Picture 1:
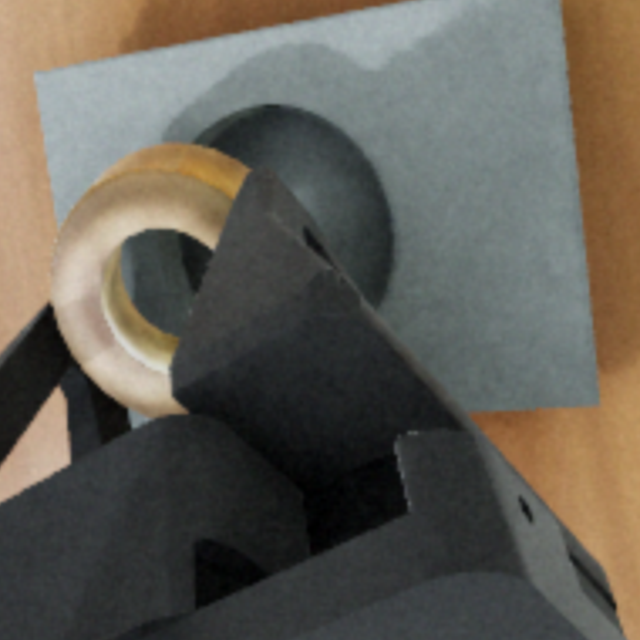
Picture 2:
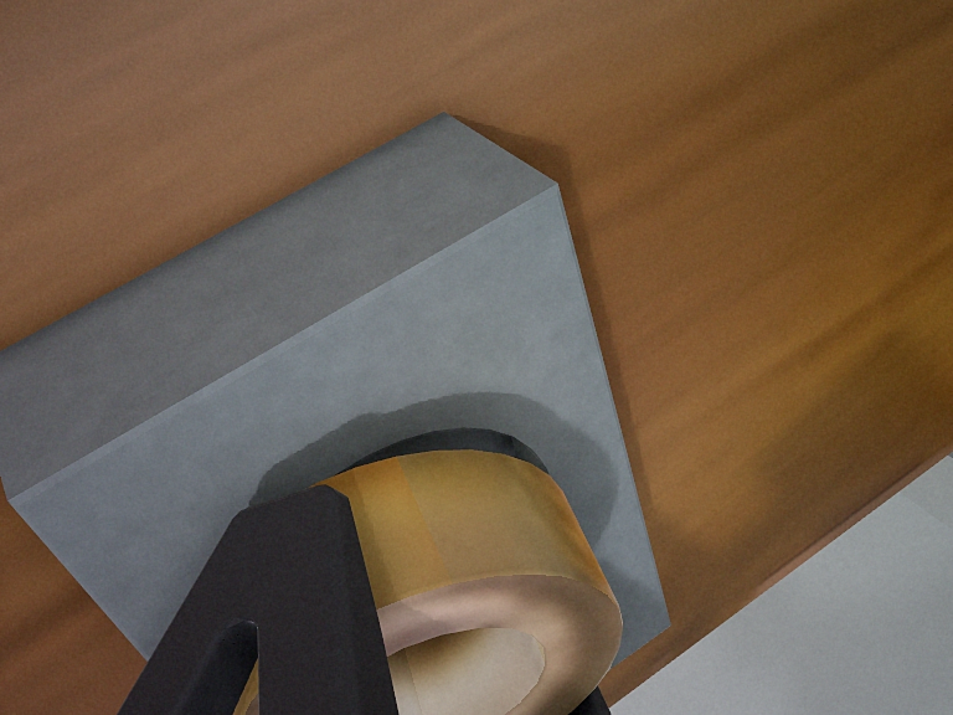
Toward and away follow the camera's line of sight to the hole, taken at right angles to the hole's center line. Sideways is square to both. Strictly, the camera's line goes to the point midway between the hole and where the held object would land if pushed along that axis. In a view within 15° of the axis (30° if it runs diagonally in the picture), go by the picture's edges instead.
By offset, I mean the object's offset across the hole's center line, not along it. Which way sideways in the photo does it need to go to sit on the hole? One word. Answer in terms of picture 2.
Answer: right

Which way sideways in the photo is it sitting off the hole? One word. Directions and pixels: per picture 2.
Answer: left

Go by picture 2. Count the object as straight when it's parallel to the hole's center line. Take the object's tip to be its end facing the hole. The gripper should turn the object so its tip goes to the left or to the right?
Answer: So the tip goes to the left.

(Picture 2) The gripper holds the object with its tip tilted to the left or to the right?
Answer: The tip is tilted to the right.

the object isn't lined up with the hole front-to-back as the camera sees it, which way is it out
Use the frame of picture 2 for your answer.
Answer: forward, toward the camera

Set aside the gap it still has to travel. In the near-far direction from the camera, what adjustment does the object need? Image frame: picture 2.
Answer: Move it farther from the camera.

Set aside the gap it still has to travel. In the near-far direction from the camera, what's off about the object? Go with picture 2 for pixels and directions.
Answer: It's too near the camera.

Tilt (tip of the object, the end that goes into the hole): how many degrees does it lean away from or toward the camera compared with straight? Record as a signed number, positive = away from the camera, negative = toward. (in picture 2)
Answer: -5°

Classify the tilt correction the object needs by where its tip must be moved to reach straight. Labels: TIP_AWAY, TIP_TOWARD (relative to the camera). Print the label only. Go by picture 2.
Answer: TIP_AWAY
